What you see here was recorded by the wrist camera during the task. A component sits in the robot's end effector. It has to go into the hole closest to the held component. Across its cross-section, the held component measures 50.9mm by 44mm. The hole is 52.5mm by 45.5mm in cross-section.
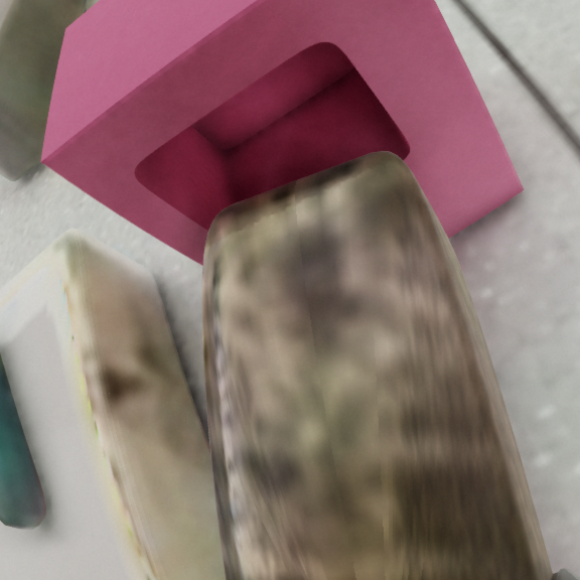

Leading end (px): (328, 210)
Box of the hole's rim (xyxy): [123, 31, 417, 256]
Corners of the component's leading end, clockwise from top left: (216, 203), (384, 140), (426, 212), (286, 261)
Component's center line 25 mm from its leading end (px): (346, 304)
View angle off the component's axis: 58 degrees
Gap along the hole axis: 4 mm
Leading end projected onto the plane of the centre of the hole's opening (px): (324, 198)

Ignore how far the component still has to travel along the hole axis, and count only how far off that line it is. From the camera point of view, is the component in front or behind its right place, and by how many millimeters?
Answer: Behind, 17 mm

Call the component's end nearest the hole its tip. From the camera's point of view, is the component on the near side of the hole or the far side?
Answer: The far side.

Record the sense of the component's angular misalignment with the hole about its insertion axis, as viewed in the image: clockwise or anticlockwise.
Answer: clockwise

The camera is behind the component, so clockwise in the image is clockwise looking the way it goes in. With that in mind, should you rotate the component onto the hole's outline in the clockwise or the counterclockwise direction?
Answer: Rotate it in the counterclockwise direction.

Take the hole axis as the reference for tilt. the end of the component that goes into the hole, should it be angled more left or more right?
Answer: left

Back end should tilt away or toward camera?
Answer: toward

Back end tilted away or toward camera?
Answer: away

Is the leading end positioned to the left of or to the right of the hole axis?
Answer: Right

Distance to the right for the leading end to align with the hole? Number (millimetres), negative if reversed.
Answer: -7
